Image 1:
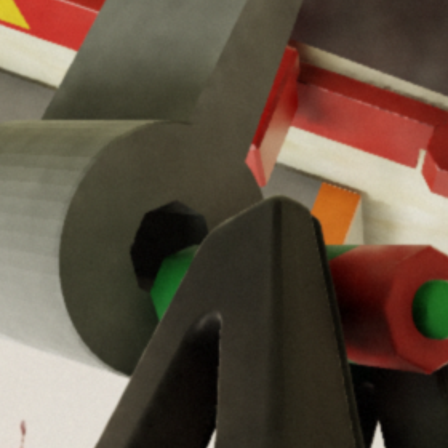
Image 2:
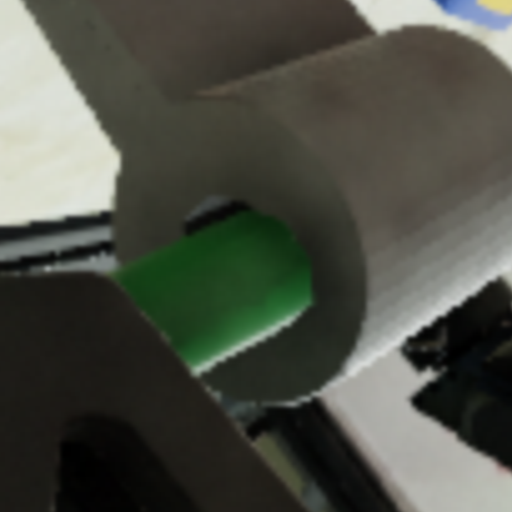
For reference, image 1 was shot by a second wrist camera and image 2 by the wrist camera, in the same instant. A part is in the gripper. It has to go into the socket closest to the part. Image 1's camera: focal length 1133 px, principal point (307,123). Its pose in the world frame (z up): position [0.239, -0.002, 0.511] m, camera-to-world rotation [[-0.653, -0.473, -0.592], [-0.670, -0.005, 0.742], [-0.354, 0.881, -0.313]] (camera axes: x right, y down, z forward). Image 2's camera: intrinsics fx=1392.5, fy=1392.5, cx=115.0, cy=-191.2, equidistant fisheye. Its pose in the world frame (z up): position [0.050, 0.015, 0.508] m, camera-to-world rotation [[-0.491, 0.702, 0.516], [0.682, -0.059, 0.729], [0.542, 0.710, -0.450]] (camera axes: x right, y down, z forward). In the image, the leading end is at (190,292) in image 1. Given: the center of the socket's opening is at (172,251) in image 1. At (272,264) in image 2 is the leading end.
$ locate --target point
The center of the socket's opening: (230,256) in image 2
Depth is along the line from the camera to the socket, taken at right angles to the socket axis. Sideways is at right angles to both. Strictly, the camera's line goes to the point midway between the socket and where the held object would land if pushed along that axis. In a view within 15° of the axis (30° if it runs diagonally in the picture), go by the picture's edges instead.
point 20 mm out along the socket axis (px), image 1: (266,265)
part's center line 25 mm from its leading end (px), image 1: (293,299)
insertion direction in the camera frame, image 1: [-0.67, -0.01, 0.74]
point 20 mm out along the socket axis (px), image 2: (101,315)
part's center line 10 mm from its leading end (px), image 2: (202,299)
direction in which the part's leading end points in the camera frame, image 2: [0.76, -0.14, 0.63]
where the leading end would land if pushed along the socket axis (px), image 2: (277,262)
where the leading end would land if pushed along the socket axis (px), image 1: (186,291)

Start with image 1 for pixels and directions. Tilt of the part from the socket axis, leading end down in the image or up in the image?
down

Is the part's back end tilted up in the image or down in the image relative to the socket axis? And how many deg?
4 degrees up

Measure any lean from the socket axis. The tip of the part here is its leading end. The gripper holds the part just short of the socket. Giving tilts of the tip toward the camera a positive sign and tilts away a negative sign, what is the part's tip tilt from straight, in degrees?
-8°

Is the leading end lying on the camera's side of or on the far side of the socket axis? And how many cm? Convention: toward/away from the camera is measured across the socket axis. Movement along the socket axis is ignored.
0.37 cm to the far side

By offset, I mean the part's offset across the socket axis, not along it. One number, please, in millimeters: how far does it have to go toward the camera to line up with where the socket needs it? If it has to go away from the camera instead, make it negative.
+3.7 mm
